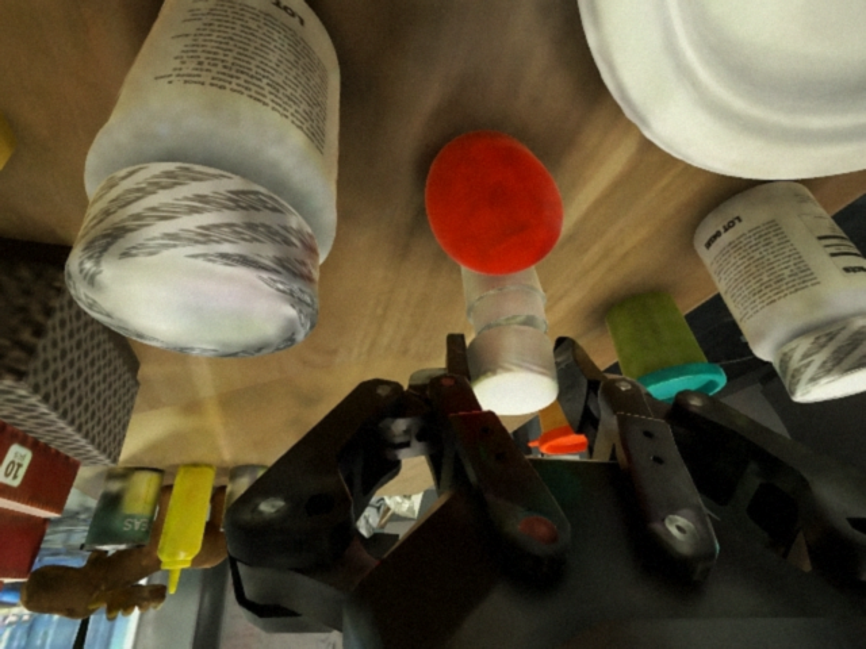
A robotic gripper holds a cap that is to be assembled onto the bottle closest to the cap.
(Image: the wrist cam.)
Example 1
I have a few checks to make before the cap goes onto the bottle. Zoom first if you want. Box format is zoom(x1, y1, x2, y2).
zoom(430, 280, 580, 430)
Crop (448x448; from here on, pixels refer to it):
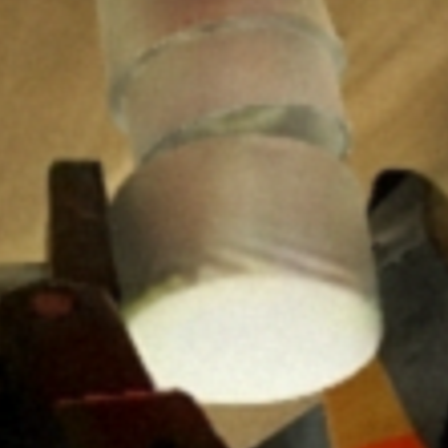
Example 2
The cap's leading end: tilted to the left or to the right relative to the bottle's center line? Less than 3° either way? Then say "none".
right
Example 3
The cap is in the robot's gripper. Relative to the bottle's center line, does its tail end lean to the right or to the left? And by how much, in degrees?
left, 4.5°
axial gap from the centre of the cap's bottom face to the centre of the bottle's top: 8 mm
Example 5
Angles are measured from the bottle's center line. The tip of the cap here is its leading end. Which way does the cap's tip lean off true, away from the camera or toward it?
Away
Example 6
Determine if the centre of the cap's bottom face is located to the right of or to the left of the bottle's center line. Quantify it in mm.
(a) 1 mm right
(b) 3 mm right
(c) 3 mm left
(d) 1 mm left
c
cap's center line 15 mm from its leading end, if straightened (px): x=256, y=319
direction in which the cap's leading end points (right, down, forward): [0.02, -0.78, 0.62]
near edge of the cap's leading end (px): x=218, y=135
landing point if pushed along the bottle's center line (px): x=222, y=156
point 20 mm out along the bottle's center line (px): x=273, y=299
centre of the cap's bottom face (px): x=234, y=212
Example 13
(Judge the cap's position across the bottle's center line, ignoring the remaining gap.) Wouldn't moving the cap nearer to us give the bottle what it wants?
No
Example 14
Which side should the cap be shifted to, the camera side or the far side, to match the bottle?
The far side, 3 mm.
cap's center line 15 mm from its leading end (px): x=245, y=312
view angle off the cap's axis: 55.6°
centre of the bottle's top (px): x=243, y=163
